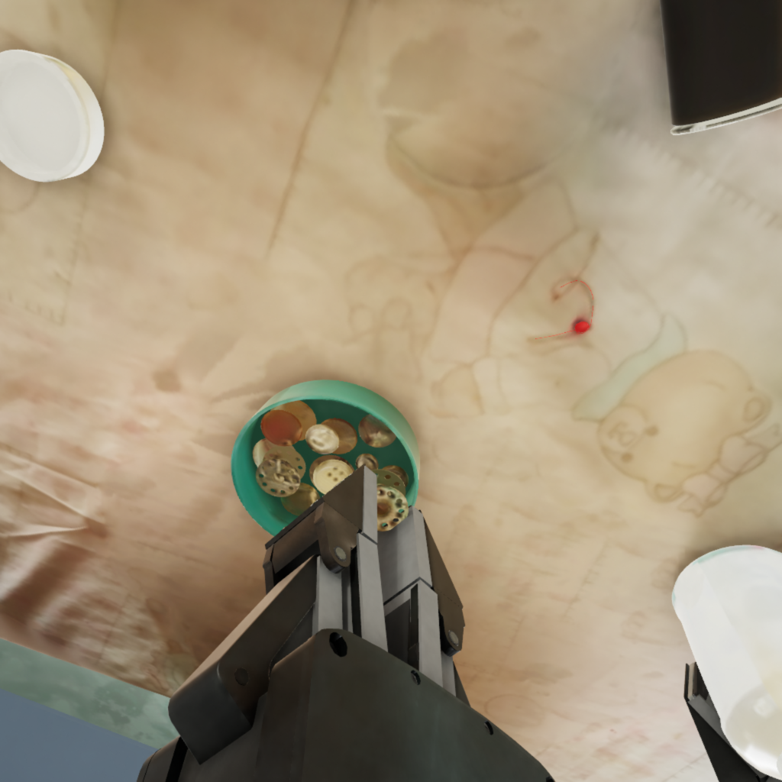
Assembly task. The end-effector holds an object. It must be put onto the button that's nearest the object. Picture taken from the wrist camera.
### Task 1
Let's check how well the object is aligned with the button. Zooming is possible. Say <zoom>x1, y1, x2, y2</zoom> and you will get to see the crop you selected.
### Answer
<zoom>340, 420, 480, 560</zoom>
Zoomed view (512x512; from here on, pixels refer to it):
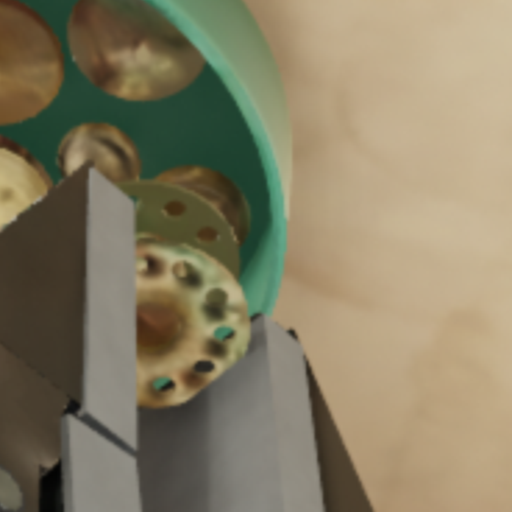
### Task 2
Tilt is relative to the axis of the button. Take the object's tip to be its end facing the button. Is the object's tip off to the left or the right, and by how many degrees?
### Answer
The left, 7°
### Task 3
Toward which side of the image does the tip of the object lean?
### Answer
Left
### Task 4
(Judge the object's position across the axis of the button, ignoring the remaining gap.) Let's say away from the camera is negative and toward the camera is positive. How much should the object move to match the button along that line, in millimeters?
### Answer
+2 mm
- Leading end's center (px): [144, 260]
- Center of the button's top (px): [137, 42]
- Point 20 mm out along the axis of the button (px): [115, 129]
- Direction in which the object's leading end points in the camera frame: [-0.03, -0.44, 0.90]
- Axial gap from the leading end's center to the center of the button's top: 40 mm
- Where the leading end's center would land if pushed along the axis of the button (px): [183, 67]
